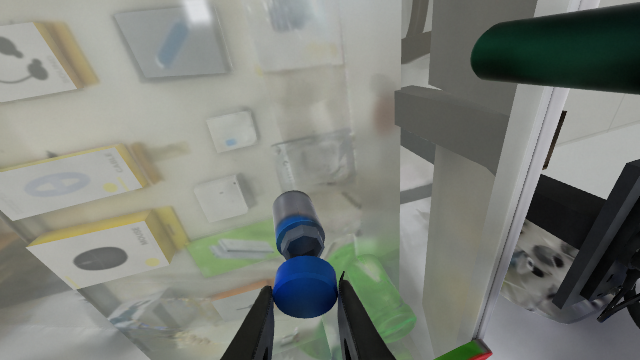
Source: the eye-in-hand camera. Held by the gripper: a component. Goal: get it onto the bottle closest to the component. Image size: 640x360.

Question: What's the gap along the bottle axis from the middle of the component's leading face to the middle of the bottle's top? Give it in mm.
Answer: 15 mm
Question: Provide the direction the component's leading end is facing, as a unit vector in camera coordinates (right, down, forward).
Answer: [-0.04, -0.45, 0.89]
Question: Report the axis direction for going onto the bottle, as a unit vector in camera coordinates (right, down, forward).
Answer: [-0.24, -0.45, 0.86]
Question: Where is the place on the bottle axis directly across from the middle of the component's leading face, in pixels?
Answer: [310, 274]
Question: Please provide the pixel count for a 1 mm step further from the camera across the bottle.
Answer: 1.5
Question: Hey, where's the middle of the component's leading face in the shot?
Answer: [305, 278]
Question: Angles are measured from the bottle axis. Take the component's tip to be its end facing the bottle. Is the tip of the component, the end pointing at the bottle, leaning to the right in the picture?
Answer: Yes
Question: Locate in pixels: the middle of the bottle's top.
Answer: [303, 250]
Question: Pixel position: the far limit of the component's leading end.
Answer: [310, 298]
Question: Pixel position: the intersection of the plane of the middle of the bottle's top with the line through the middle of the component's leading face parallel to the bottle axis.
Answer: [300, 253]
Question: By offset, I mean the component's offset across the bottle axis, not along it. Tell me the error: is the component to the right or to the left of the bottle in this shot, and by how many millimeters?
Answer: To the left, 2 millimeters
